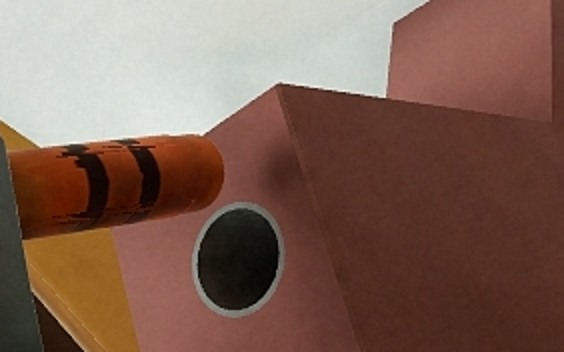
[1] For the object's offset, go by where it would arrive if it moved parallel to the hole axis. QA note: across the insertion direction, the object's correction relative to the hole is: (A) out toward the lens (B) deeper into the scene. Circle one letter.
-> B

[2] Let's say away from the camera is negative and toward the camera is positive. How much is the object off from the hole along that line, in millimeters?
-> +4.8 mm

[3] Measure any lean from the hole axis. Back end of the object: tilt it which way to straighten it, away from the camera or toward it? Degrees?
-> Away from the camera, 4°

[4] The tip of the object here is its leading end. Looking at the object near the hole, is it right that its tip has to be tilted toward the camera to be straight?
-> Yes

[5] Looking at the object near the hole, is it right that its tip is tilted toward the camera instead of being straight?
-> No

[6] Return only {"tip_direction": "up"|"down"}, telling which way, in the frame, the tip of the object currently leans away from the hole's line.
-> {"tip_direction": "up"}

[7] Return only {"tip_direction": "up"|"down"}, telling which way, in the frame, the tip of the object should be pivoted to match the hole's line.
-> {"tip_direction": "down"}

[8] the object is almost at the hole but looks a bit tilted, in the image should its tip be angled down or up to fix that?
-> its tip should be angled down.

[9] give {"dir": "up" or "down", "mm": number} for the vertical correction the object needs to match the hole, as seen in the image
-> {"dir": "down", "mm": 8.4}
